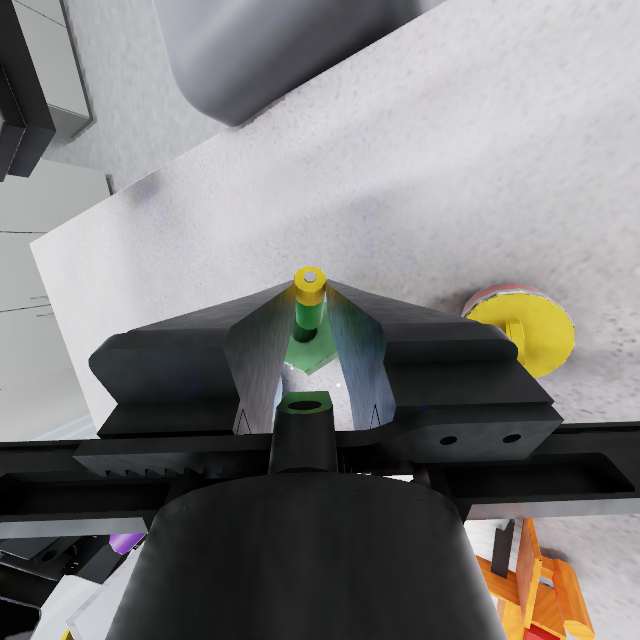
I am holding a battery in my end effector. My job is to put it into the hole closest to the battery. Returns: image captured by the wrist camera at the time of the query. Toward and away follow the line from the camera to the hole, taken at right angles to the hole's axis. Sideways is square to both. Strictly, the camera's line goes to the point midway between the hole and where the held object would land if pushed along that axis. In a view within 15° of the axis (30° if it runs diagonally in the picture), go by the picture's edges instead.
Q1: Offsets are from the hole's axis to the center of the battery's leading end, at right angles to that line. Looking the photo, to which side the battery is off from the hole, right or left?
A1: Right
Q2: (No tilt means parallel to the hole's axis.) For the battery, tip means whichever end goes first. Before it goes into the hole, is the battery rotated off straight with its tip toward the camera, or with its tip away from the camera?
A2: It's rotated with its tip toward the camera.
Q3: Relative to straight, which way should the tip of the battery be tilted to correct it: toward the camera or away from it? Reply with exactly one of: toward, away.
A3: away
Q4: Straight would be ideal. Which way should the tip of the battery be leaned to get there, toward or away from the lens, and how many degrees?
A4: Away from the lens, 5.5°
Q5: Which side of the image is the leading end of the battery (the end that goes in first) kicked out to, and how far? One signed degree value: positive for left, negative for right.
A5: 9.2°
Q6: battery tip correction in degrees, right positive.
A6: 9.2
